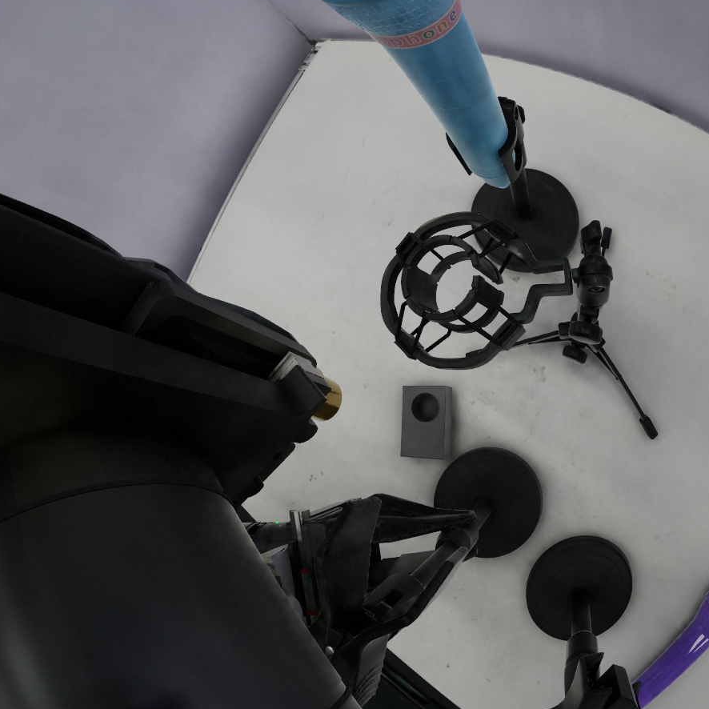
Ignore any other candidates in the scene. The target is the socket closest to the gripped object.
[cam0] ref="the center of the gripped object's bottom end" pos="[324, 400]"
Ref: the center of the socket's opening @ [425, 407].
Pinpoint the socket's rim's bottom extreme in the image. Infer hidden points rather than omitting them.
[424, 422]
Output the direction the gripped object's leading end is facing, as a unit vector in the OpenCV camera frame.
[0.61, 0.25, 0.75]
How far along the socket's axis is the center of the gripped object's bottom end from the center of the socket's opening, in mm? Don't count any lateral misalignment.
Can't tell exactly at this size: about 158 to 199 mm. A closer look would settle it.
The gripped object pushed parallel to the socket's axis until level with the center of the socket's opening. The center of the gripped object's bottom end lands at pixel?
[423, 406]
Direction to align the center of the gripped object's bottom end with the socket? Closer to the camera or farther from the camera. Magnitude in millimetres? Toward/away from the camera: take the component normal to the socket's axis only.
Closer, 1.4 mm
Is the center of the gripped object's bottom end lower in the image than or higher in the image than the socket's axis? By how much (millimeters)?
Higher, 1.2 mm
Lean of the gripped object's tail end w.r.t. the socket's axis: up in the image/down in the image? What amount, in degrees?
Unclear from this view: probably between 25 degrees up and 4 degrees down. I'd look again from closer, or from another side.
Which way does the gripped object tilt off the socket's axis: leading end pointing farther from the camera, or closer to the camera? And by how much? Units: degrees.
Unclear from this view: somewhere between 20 degrees closer and 10 degrees farther. I'd look again from closer, or from another side.
